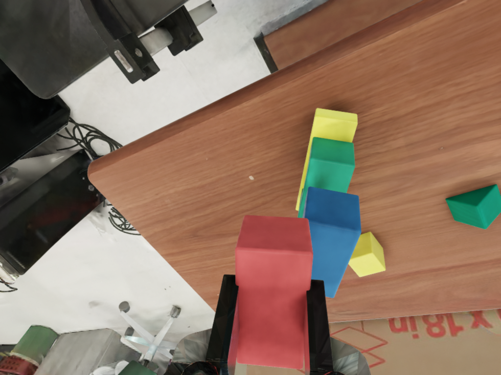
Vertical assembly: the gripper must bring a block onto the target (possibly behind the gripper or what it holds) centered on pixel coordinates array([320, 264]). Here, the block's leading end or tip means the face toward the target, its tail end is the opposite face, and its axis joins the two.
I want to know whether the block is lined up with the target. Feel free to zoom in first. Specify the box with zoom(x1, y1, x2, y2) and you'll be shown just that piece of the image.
zoom(150, 120, 400, 370)
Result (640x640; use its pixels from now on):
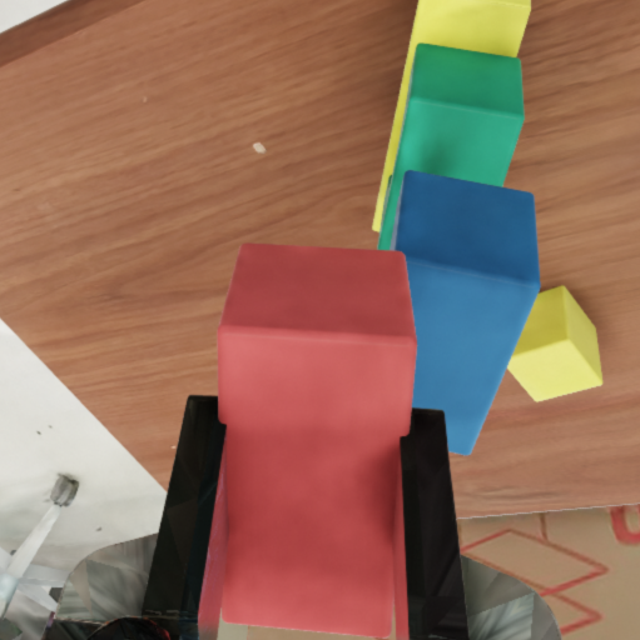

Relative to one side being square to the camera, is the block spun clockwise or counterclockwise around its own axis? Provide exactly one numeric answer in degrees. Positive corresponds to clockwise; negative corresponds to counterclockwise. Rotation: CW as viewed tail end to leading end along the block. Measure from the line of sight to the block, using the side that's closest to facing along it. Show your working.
Across its leading end, its midline runs from [240, 379] to [394, 390]
Square to the camera, that would run from [240, 378] to [394, 391]
So it's rolled about 1° counterclockwise
Final answer: -1

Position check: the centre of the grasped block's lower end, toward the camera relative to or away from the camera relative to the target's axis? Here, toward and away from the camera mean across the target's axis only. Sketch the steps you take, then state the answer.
Leading end at [316, 384], target at [436, 368]
Gap along the axis ≈ 20.9 mm
Pushed straight on, it lands at [332, 304]
Its miss has a component of 47.2 px toward the camera
Scale that way ≈ 3.09 px/mm
Offset = 47.2 / 3.09 = 15.3 mm
Final answer: toward

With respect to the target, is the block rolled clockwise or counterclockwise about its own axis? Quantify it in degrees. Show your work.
Across its leading end, its midline runs from [240, 379] to [394, 390]
Matched to the target, that would run from [240, 372] to [393, 397]
So it's rolled about 6° counterclockwise
Final answer: 6° counterclockwise

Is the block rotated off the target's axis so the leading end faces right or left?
left

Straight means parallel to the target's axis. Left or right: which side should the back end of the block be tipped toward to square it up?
Left

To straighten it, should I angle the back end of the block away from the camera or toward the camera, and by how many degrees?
Away from the camera, 17 degrees

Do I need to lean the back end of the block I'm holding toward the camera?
No.

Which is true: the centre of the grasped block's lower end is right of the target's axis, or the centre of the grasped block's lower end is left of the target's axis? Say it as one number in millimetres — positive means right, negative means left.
-23.3

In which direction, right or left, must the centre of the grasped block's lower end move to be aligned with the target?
right
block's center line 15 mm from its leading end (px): [313, 436]
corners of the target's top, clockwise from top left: [393, 257], [544, 287], [471, 459], [350, 432]
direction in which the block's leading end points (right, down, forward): [0.11, -0.37, 0.92]
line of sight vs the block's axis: 36°
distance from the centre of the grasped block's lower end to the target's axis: 27.9 mm
